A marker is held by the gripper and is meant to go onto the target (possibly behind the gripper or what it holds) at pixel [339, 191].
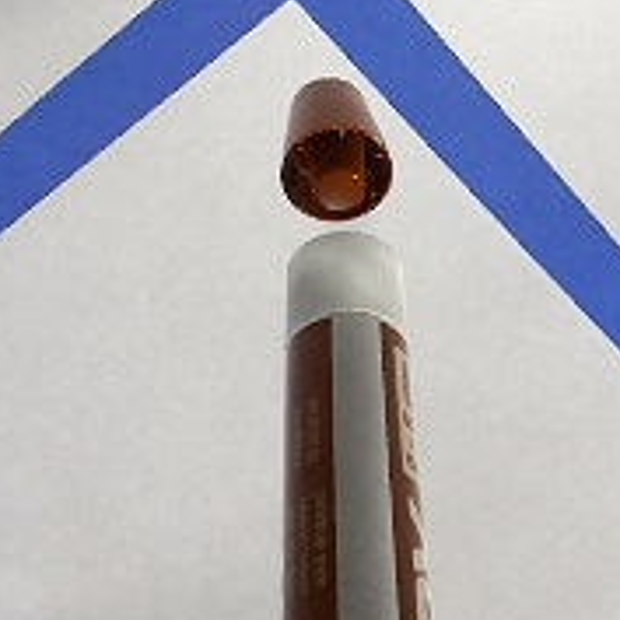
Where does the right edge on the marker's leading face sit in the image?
(402, 267)
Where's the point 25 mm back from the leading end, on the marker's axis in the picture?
(348, 398)
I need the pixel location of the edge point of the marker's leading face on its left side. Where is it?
(287, 276)
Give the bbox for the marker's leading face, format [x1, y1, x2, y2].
[287, 230, 402, 311]
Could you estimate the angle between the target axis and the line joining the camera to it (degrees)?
32
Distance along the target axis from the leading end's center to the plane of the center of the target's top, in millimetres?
15.6 mm
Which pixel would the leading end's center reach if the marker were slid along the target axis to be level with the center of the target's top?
(337, 217)
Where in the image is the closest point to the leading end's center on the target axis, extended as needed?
(347, 245)
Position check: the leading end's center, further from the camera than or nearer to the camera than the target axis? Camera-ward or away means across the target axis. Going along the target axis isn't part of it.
further
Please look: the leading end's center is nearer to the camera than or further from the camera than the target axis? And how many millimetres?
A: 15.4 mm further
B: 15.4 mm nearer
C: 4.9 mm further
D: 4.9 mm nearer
C
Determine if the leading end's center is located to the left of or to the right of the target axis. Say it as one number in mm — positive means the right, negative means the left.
-0.9
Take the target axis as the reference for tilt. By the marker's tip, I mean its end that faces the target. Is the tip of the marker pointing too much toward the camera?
Yes
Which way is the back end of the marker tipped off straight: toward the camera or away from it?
The back end is tipped away from the camera.
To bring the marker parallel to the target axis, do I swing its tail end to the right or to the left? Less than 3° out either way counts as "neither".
right
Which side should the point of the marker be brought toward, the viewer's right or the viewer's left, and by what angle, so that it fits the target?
The viewer's left, 4°
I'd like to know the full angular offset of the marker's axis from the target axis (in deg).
9
